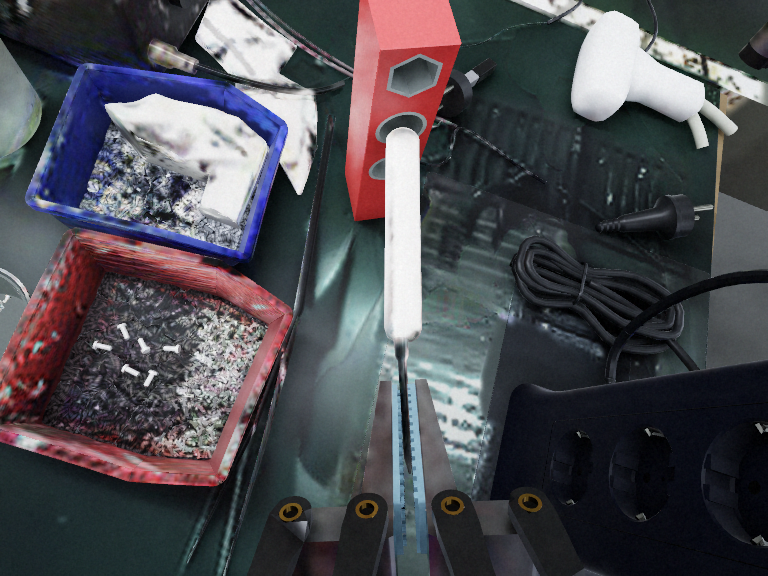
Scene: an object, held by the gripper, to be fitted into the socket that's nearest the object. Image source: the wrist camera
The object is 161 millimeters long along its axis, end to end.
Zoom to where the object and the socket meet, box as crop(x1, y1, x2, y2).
crop(300, 100, 470, 270)
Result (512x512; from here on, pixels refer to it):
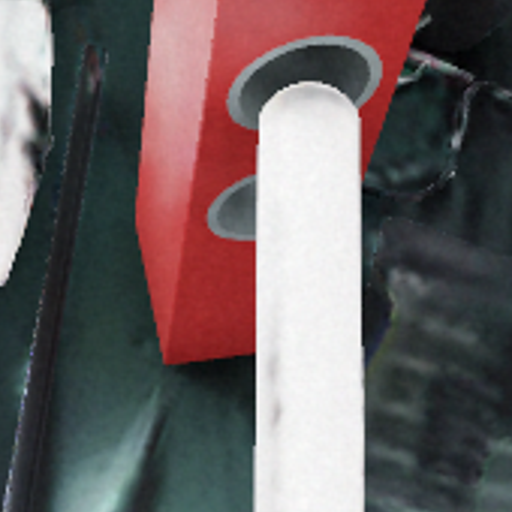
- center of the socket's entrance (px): (304, 87)
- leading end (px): (308, 106)
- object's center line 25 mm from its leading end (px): (309, 233)
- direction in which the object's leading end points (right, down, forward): [0.00, -0.94, 0.34]
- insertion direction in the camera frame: [-0.20, -0.94, 0.28]
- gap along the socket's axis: 0.003 m
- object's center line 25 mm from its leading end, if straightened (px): (340, 236)
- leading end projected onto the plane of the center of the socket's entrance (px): (304, 92)

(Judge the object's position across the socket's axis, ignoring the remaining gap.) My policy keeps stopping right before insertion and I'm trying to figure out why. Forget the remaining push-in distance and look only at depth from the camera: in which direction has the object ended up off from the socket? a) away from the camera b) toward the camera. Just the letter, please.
a

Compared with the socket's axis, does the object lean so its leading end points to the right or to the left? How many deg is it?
11° right

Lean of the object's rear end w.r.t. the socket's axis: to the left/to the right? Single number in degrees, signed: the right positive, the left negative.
-11

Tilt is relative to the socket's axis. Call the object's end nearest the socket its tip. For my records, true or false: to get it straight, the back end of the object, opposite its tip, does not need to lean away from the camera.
False

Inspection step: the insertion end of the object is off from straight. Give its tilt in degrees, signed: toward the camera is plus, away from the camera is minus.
-6°
